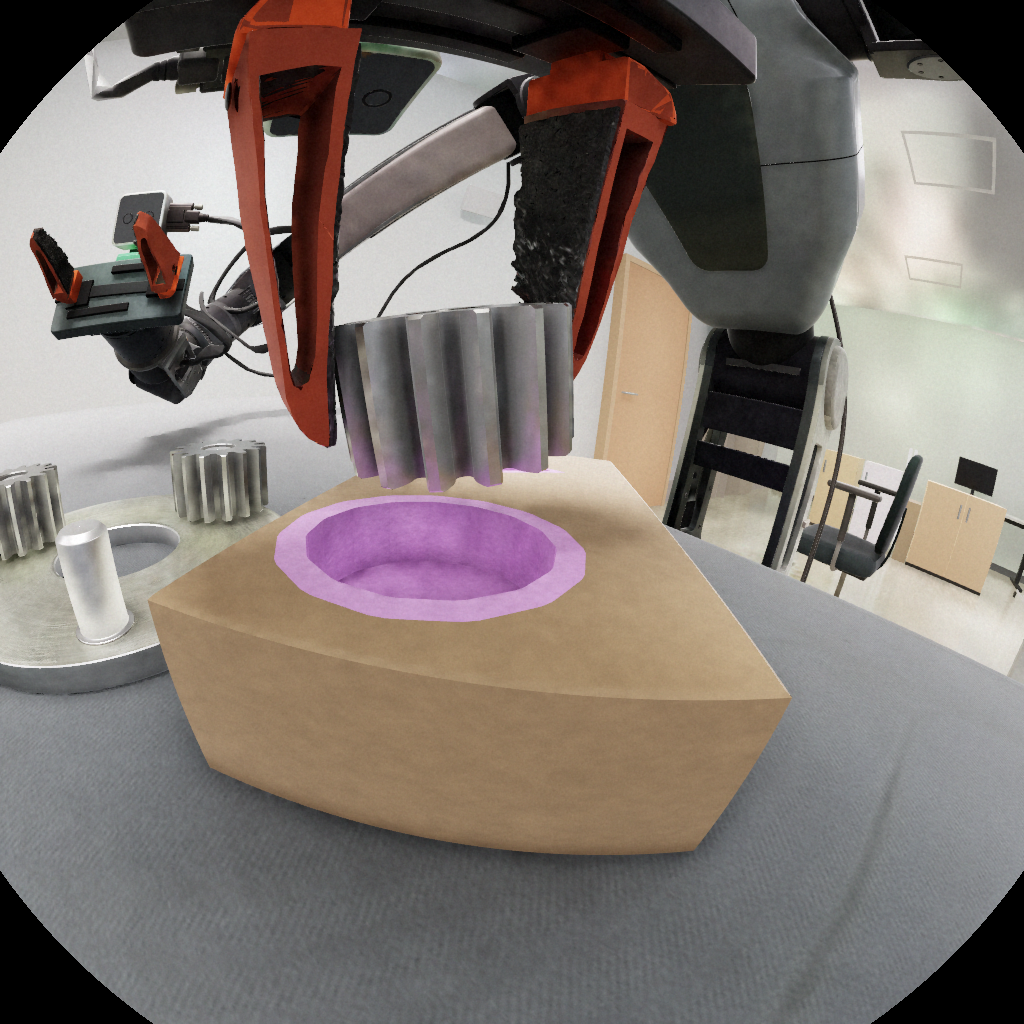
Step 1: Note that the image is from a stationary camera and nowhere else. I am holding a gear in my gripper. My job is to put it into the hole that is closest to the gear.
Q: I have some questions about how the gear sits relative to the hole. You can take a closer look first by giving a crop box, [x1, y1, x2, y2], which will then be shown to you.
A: [110, 180, 670, 740]
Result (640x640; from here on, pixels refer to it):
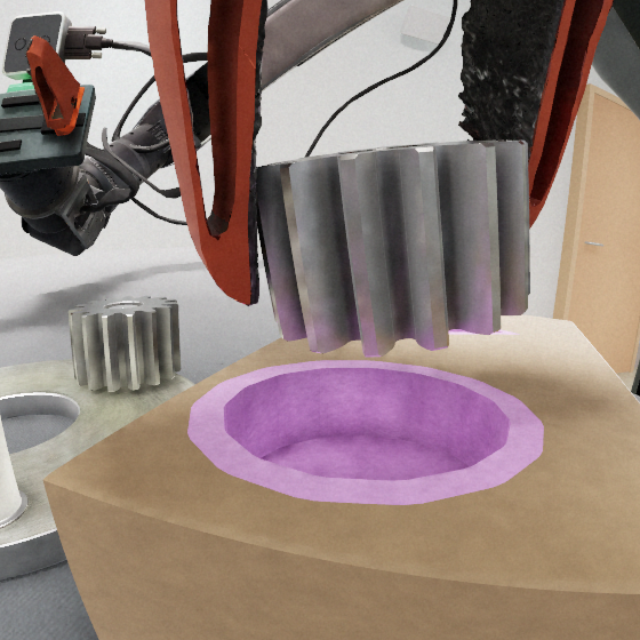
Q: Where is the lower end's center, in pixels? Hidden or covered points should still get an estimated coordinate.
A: [402, 302]
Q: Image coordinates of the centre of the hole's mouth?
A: [367, 409]
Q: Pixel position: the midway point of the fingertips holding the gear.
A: [391, 272]
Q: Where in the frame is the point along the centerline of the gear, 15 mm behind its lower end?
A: [393, 212]
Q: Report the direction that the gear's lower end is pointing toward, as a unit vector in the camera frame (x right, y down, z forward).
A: [0.06, 0.88, 0.48]
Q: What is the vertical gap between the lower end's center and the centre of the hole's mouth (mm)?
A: 16
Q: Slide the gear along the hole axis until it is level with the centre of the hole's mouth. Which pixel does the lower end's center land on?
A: [395, 395]
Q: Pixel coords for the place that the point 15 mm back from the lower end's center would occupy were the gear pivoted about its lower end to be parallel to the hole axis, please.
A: [410, 211]
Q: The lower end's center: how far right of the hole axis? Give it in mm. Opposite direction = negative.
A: 5
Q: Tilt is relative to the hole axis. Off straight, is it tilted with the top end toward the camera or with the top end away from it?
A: Top toward
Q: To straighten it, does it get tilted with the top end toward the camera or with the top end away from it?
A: Top away
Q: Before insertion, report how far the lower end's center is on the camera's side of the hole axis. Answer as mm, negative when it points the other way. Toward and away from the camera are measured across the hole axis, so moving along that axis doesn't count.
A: -7
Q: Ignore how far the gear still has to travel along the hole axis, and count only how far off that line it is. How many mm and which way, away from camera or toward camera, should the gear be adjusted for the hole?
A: 7 mm toward the camera.
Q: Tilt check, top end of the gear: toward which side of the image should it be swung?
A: Right
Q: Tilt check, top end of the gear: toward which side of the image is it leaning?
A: Left
